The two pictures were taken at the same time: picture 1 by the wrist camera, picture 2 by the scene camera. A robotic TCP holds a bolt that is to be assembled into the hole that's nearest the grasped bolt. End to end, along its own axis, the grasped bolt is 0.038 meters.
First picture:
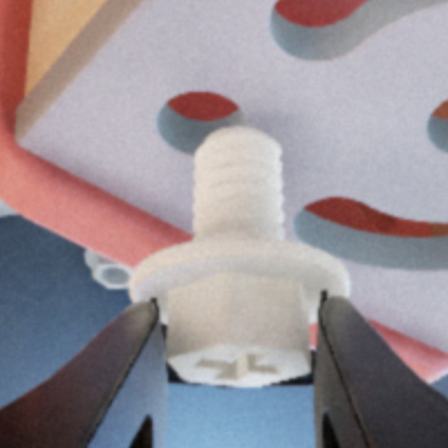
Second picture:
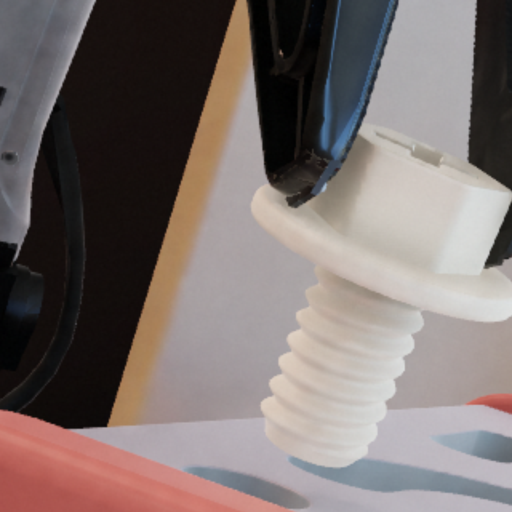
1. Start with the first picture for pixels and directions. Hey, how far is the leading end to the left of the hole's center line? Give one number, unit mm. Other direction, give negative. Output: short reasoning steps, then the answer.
Leading end at (240, 144), hole at (201, 125)
Gap along the axis ≈ 6.5 mm
Pushed straight in, it lands at (240, 117)
Its miss has a component of 38.6 px to the right
Scale that way ≈ 5.84 px/mm
Offset = 38.6 / 5.84 = 6.6 mm
=> -6.6
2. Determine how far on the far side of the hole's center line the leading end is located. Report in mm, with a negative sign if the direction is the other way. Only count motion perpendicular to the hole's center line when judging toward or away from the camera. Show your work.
The first picture: leading end at (240, 144), hole at (201, 125)
The second picture: leading end at (311, 444), hole at (247, 487)
Let g be the gap along the axis, d the offset away from the first picture's camera, and s the offset to the right in the first picture
s ≈ 6.6 mm
In the first picture it looks 2.8 mm out along the axis: 0.7 g + 0.71 d - 0.02 s = 2.8
In the second picture it looks 7.1 mm out along the axis: 0.98 g - 0.2 d + 0.05 s = 7.1
Solving: g = 6.5 mm, d = -2.2 mm
=> -2.2
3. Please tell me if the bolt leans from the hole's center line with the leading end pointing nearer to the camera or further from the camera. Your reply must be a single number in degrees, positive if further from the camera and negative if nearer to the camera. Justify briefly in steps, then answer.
Leading end at (240, 144)
30 mm back along its center line: (242, 314)
If it were straight, that would be at (239, 294)
The difference has a component of 23.8 px further from the camera
At about 3.81 px/mm, that's 23.8 / 3.81 = 6.2 mm
Its back end leans asin(6.2 / 30) = 12° that way, so its leading end points nearer to the camera
=> -12
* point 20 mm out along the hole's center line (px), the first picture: (197, 214)
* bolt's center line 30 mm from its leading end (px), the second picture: (402, 220)
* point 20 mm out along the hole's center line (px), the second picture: (296, 327)
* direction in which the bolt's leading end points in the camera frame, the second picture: [-0.40, 0.89, 0.24]
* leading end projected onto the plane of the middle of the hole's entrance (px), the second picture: (296, 494)
